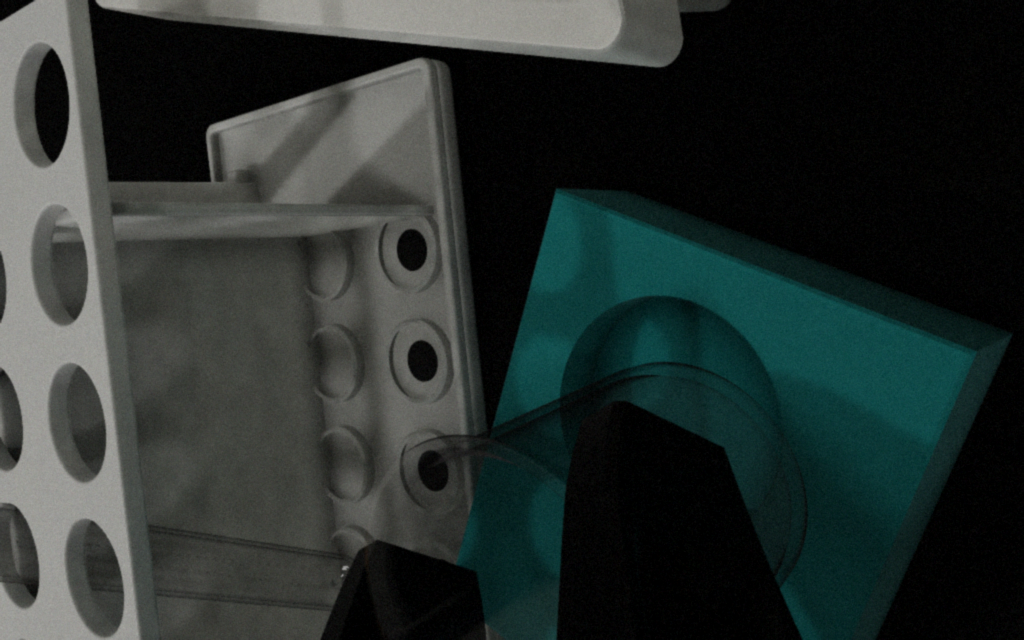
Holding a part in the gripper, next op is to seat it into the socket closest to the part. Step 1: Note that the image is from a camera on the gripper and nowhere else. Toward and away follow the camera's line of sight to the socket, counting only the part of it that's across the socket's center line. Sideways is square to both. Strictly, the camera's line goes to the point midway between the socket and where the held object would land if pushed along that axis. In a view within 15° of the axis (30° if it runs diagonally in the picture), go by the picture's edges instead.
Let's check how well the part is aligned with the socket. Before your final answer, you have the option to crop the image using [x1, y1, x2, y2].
[390, 50, 980, 640]
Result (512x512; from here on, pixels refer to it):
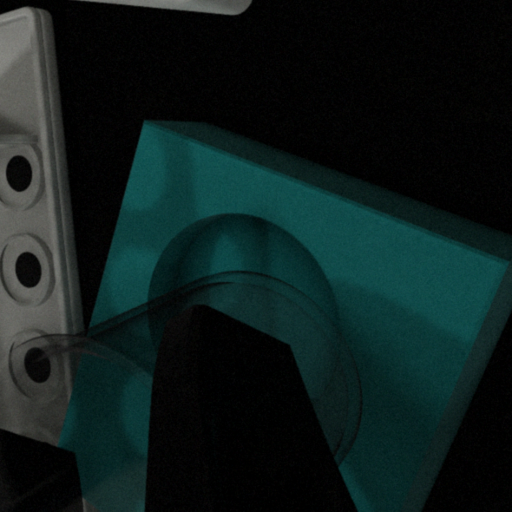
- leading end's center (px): [257, 375]
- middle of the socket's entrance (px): [235, 322]
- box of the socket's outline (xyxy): [147, 213, 339, 429]
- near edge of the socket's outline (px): [328, 280]
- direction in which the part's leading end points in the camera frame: [0.63, -0.20, 0.75]
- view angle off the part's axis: 36°
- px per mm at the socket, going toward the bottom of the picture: 4.6
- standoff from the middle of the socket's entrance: 5.5 mm
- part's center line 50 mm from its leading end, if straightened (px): [108, 447]
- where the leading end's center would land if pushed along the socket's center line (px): [270, 369]
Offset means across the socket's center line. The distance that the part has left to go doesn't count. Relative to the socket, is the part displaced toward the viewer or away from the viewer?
Toward the viewer
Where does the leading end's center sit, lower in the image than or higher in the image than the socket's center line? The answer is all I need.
lower
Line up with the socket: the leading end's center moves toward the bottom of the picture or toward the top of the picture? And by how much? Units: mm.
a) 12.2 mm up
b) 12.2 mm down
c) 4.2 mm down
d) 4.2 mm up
a
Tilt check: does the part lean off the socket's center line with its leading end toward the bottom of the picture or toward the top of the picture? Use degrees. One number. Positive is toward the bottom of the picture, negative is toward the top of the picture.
-5
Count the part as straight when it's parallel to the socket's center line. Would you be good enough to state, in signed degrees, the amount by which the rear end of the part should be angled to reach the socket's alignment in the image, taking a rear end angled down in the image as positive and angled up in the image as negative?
-5°
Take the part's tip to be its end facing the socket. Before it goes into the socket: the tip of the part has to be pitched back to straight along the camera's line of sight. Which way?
Away from the lens
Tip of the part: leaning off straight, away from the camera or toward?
Toward
